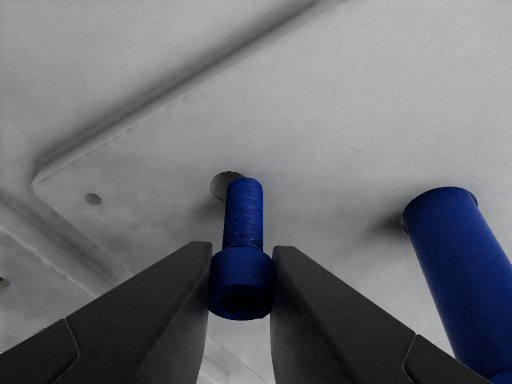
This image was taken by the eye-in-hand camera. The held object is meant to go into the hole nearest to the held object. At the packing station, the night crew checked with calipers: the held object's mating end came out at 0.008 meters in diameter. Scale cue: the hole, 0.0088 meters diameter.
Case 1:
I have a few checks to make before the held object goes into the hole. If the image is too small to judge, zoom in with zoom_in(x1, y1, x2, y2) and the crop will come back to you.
zoom_in(180, 150, 350, 320)
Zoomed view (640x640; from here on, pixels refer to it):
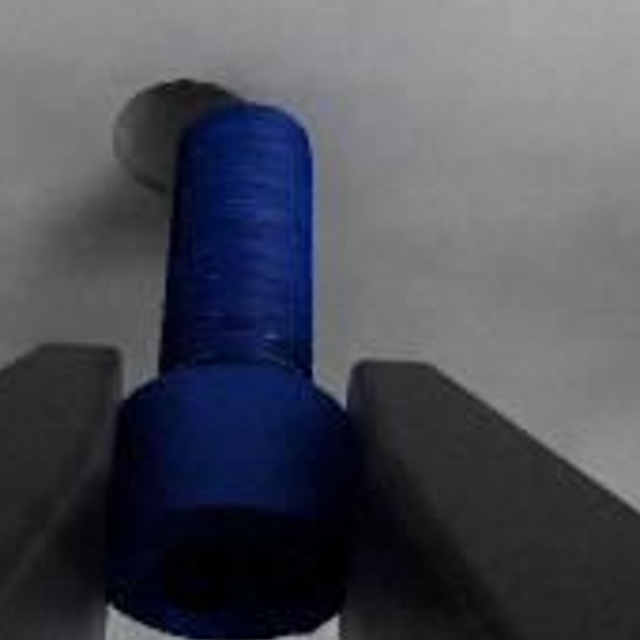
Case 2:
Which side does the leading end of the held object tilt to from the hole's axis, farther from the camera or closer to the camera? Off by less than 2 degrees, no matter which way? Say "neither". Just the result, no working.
closer
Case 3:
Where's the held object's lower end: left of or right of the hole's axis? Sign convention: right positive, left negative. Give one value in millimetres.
3
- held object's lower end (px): (244, 152)
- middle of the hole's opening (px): (188, 143)
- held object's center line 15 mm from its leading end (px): (236, 354)
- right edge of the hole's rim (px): (263, 147)
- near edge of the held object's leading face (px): (248, 101)
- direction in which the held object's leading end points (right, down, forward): [0.01, -0.71, 0.71]
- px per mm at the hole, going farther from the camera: 13.0
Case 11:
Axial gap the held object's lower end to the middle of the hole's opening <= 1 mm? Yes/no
yes
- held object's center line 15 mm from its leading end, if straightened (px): (238, 337)
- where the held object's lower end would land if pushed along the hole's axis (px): (245, 143)
